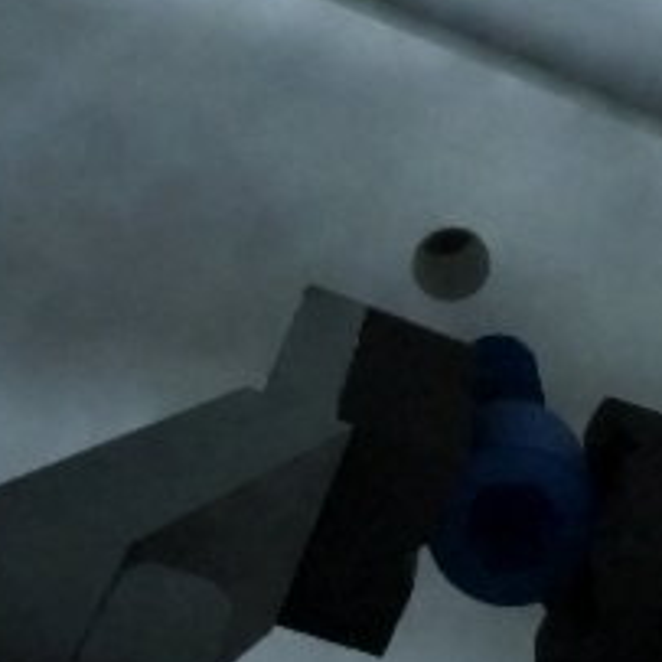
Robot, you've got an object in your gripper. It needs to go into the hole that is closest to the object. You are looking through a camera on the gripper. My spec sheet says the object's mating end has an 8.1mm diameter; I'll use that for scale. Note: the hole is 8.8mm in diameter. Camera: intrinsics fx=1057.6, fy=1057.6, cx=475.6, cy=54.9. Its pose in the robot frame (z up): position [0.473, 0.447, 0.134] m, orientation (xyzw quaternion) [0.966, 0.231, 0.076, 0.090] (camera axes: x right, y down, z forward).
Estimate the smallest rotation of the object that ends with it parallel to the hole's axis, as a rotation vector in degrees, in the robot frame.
[3, 7, 0]

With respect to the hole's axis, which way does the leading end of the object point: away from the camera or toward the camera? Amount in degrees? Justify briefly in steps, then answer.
If it were straight, the object would be seen about 30° from end-on
It's seen about 23° from end-on
Its back end leans 30 - 23 = 7° toward the camera, so its leading end points away from the camera
Answer: away, 7°

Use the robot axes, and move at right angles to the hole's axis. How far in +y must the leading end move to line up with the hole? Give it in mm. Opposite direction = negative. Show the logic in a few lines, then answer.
Move right ≈ -2.1 mm, along [0.77, 0.63, 0.00]
Move away from the camera ≈ -3.6 mm, along [0.63, -0.77, 0.00]
y: -2.1 × 0.63 + -3.6 × -0.77 = 1.4 mm
Answer: 1.4

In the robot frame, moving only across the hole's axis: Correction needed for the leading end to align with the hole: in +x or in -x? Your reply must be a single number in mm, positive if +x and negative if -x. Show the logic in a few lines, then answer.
Move right ≈ -2.1 mm, along [0.77, 0.63, 0.00]
Move away from the camera ≈ -3.6 mm, along [0.63, -0.77, 0.00]
x: -2.1 × 0.77 + -3.6 × 0.63 = -3.9 mm
Answer: -3.9

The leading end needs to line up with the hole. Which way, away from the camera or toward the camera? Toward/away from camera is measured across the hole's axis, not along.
toward

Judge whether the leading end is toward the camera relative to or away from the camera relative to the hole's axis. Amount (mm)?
away, 3.6 mm

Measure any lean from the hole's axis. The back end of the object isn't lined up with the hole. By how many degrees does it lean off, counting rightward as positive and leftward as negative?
-3°

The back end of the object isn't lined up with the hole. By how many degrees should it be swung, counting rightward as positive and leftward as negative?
+3°
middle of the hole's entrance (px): (451, 265)
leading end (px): (496, 371)
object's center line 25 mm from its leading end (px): (510, 507)
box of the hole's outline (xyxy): [413, 229, 489, 301]
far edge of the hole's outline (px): (459, 300)
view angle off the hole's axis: 24°
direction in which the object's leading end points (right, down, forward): [-0.02, -0.11, 0.99]
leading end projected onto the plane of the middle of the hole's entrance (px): (475, 289)
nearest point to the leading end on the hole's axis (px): (468, 344)
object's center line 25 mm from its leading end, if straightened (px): (537, 536)
